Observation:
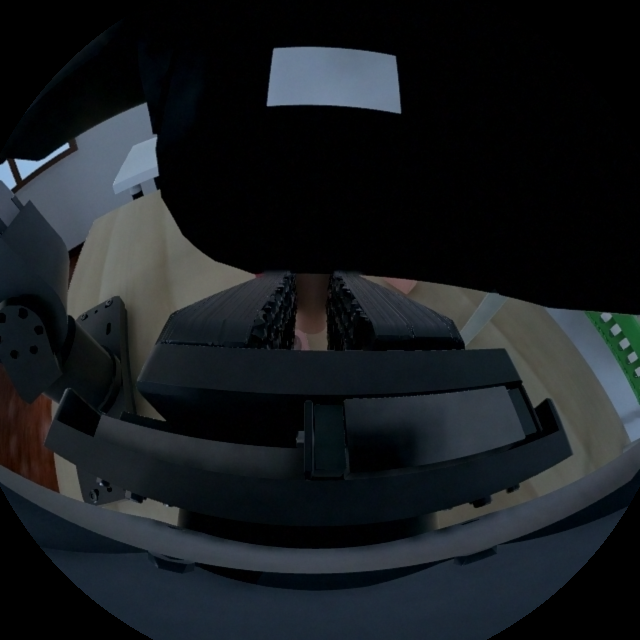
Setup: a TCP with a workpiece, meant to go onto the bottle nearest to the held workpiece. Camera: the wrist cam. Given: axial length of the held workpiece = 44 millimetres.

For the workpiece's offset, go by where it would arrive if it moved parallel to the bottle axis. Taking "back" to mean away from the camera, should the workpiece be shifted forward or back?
back
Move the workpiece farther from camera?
Yes
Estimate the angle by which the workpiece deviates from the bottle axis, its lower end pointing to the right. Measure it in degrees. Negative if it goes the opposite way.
1
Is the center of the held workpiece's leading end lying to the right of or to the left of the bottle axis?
Right
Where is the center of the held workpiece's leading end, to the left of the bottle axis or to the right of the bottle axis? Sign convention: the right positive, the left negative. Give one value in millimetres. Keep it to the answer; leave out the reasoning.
11.1
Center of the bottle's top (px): (292, 341)
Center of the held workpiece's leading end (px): (311, 320)
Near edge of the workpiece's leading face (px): (312, 334)
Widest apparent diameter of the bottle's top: 17 px
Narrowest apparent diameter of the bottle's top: 14 px
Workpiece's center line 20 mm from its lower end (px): (311, 295)
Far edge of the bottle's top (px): (292, 334)
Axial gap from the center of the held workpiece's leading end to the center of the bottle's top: 22.1 mm
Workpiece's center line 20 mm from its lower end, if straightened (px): (312, 295)
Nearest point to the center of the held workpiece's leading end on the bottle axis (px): (290, 319)
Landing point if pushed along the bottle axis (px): (310, 342)
